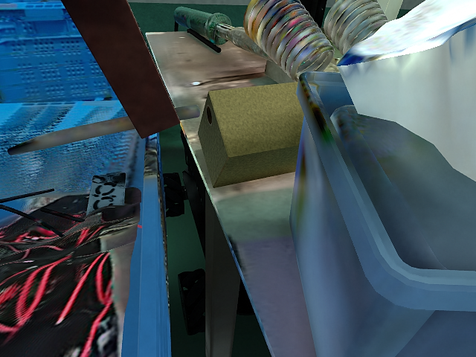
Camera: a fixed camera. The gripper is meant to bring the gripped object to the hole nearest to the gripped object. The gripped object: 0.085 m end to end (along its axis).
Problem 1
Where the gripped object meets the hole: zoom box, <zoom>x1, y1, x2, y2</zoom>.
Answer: <zoom>130, 80, 230, 180</zoom>
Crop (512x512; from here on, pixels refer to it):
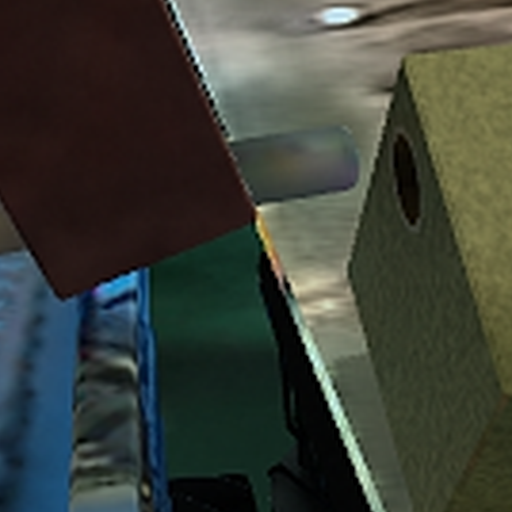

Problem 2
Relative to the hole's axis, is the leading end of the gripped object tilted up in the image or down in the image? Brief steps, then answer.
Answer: Leading end at (357, 154)
10 mm back along its center line: (255, 174)
If it were straight, that would be at (254, 166)
The difference has a component of 7.8 px down in the image
At about 10.87 px/mm, that's 7.8 / 10.87 = 0.7 mm
Its back end leans asin(0.7 / 10) = 4° that way, so its leading end points up in the image
=> up

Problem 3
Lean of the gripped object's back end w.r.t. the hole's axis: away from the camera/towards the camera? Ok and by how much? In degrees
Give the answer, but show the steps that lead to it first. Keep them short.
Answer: If it were straight, the gripped object would be seen about 76° from end-on
It's seen about 79° from end-on
Its back end leans 79 - 76 = 3° away from the camera, so its leading end points towards the camera
=> 3 degrees away
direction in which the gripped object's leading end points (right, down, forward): [0.94, -0.24, 0.25]
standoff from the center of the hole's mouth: 5.0 mm
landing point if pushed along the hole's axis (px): (408, 148)
